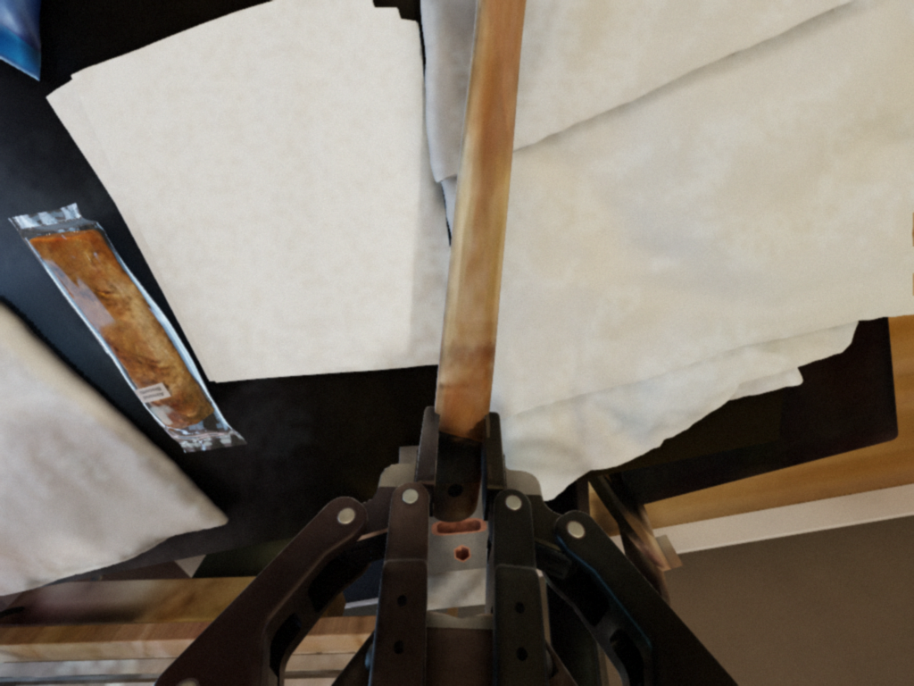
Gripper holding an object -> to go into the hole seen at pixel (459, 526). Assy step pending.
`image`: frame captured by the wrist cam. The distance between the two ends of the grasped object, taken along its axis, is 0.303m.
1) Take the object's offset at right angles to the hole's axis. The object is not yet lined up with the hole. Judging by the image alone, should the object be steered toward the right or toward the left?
Toward the right
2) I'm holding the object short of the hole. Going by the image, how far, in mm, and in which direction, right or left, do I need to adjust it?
4 mm, right
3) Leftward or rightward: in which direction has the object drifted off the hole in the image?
Leftward
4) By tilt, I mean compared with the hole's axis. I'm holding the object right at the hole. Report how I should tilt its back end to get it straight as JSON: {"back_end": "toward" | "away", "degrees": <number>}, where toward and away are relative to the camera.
{"back_end": "toward", "degrees": 2}
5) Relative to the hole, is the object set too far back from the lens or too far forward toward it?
Too far forward toward the lens, 13 mm.
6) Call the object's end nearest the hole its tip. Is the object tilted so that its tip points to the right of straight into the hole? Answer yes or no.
no
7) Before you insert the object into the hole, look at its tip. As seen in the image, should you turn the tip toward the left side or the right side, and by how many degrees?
The right side, 3 degrees
